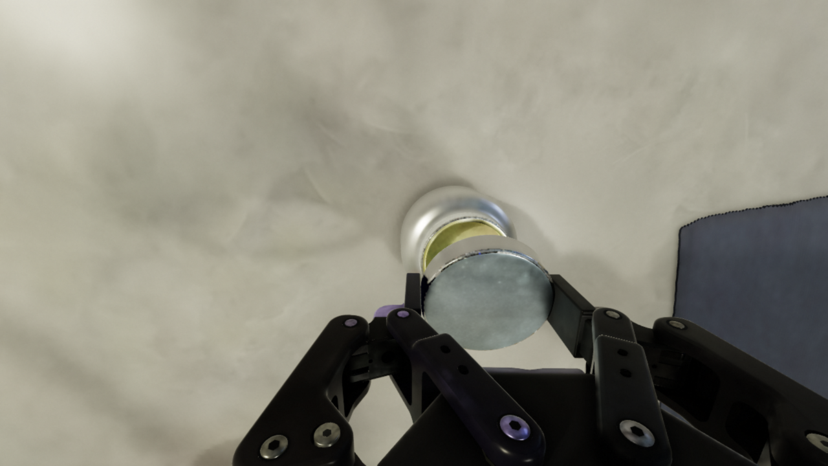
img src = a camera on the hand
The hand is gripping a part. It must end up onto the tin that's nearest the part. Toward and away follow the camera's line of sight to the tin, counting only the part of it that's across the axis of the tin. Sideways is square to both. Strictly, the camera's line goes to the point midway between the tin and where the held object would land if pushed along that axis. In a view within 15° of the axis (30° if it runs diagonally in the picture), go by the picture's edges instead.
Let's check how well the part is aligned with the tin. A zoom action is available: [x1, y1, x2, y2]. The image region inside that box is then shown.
[380, 180, 570, 370]
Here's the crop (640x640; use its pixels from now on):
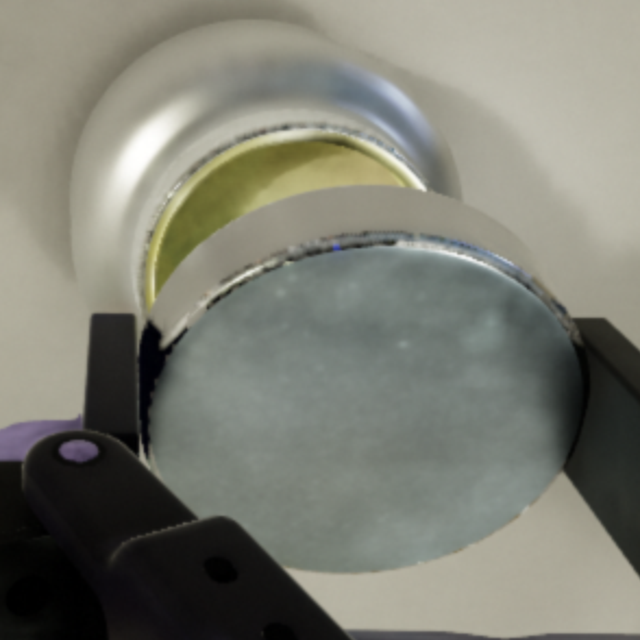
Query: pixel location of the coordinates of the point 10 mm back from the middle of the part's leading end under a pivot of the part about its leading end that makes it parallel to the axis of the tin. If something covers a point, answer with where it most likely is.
(365, 394)
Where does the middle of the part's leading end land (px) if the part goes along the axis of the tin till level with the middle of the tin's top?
(295, 279)
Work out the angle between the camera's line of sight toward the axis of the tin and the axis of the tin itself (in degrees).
24.7°
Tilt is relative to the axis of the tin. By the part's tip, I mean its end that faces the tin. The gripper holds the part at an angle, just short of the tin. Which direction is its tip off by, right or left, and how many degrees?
Right, 11.1 degrees
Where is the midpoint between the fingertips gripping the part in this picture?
(341, 359)
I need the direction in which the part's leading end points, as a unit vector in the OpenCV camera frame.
[0.02, -0.49, 0.87]
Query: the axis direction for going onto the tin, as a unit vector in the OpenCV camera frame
[-0.06, -0.27, 0.96]
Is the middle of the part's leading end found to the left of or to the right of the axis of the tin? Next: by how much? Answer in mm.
0 mm
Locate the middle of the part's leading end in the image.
(346, 364)
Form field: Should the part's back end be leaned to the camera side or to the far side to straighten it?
The back end should be leaned 9.6° to the camera side.
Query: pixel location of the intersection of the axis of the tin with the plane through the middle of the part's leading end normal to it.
(349, 363)
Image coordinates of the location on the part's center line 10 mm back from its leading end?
(358, 408)
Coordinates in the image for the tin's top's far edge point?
(372, 400)
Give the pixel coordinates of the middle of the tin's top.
(297, 278)
